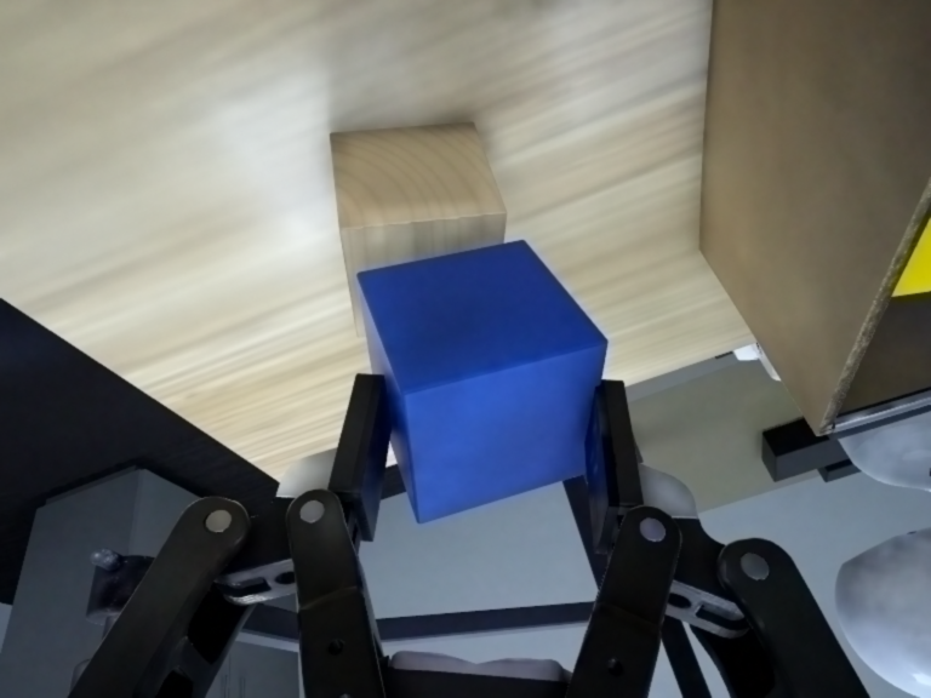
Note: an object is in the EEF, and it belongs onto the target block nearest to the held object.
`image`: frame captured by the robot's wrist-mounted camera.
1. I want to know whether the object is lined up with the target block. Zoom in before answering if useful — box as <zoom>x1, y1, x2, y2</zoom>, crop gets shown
<zoom>200, 100, 640, 540</zoom>
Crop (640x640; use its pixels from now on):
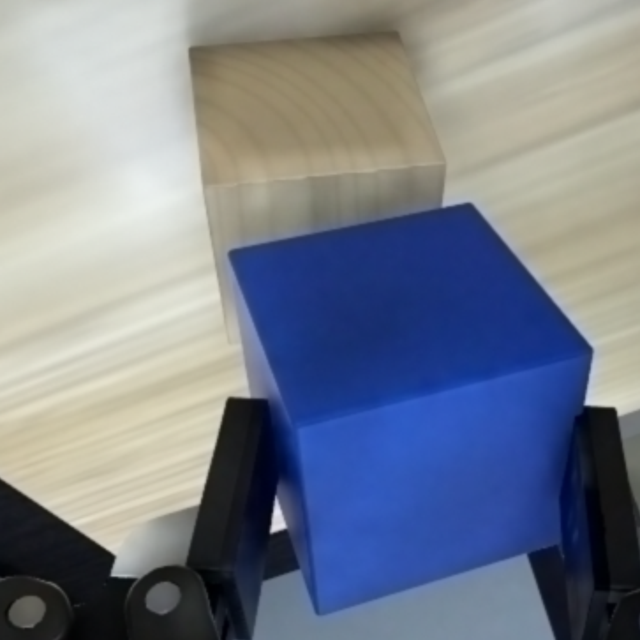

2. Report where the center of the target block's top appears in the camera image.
[329, 262]

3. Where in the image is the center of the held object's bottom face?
[358, 324]

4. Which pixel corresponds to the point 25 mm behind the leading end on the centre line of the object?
[397, 398]

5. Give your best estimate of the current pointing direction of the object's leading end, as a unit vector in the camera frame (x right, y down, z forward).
[-0.33, -0.61, 0.72]

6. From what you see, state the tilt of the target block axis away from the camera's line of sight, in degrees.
46

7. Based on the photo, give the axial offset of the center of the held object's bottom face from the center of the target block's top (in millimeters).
19.1

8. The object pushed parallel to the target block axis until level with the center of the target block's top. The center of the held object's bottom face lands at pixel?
[343, 261]

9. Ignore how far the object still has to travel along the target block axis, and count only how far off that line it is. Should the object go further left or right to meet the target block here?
left

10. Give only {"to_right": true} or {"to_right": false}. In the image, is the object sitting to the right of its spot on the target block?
{"to_right": true}

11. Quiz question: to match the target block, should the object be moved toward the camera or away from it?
Toward it

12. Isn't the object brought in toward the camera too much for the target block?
No

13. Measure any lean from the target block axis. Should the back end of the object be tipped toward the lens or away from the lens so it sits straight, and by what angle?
Away from the lens, 11°

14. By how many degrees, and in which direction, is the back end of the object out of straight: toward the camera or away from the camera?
11°, toward the camera

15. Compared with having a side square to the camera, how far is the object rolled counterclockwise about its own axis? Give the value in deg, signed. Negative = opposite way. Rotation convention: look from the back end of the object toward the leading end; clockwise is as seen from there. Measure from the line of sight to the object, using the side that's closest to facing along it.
-19

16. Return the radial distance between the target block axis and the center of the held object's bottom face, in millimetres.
3.3
